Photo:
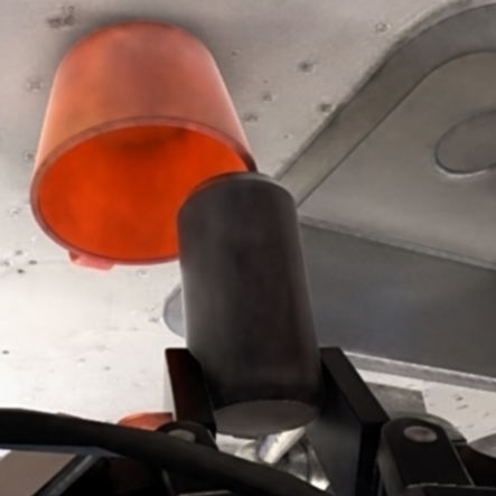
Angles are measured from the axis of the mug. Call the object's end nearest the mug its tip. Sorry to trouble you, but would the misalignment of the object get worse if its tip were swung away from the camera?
No

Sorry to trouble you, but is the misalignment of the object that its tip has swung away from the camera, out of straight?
No

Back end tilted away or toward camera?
away

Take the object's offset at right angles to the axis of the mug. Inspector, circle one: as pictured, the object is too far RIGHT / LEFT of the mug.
Right

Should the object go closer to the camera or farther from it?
Farther

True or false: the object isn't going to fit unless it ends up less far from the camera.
False
